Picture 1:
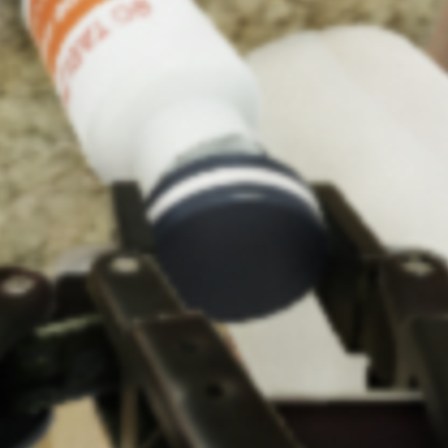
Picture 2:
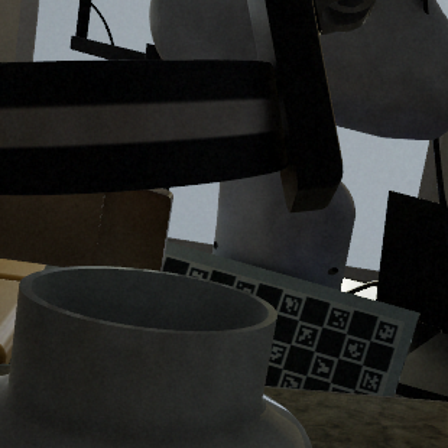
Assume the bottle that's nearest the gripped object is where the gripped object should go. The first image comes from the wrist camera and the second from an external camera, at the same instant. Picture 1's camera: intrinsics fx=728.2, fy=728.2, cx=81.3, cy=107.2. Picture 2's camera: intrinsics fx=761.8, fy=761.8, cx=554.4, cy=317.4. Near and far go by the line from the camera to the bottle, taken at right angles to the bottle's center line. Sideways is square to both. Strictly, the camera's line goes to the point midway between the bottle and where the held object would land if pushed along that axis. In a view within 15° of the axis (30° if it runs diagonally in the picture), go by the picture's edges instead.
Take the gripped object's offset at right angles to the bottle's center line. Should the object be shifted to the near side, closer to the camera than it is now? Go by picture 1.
No
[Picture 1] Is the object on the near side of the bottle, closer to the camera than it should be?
Yes
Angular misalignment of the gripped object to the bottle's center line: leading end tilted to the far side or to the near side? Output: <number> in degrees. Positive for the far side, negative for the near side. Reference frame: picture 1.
10
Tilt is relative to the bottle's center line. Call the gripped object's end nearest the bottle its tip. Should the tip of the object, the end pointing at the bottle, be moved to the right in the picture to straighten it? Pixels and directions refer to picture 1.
No
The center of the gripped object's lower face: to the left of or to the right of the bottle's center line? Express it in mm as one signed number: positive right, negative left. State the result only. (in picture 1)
-1.4
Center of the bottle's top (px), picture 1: (211, 184)
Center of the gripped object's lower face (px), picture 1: (225, 218)
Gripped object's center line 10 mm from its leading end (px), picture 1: (233, 251)
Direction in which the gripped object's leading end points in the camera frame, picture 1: [0.00, -0.59, 0.81]
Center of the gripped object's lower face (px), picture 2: (139, 175)
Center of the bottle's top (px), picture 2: (157, 297)
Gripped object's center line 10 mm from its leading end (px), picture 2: (125, 99)
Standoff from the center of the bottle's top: 15.6 mm
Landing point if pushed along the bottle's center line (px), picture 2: (124, 284)
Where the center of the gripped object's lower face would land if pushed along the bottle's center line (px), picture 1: (197, 173)
